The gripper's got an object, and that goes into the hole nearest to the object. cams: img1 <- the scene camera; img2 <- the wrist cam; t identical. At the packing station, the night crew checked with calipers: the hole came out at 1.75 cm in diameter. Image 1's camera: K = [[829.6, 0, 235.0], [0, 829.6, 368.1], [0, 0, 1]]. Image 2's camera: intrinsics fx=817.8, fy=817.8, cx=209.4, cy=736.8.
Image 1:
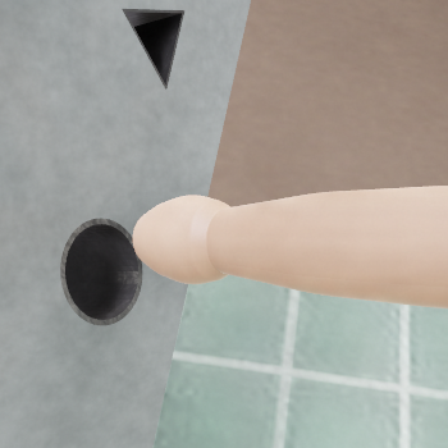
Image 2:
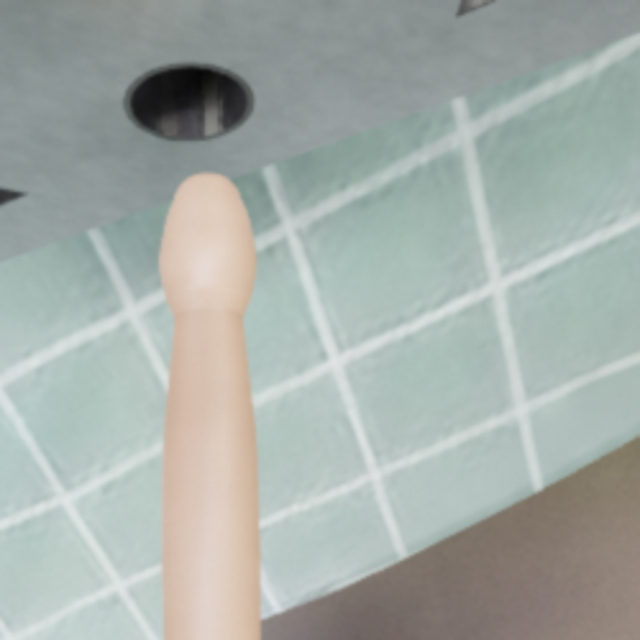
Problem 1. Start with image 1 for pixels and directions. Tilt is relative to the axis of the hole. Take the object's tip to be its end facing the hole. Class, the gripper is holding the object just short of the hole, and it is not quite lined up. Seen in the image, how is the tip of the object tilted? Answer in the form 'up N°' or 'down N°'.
up 2.6°

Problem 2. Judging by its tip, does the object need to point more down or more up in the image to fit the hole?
down

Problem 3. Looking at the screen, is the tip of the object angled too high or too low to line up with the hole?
Too high

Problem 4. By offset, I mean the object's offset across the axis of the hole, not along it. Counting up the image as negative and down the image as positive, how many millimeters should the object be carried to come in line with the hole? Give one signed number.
+5.8 mm

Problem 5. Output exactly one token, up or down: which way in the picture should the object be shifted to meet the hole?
down

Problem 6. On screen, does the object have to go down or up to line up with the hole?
Down

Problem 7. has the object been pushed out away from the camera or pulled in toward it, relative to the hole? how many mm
pulled in toward the camera, 1.3 mm

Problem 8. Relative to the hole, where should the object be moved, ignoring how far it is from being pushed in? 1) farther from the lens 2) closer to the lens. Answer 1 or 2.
1

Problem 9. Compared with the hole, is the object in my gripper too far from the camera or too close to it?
It's too close to the camera.
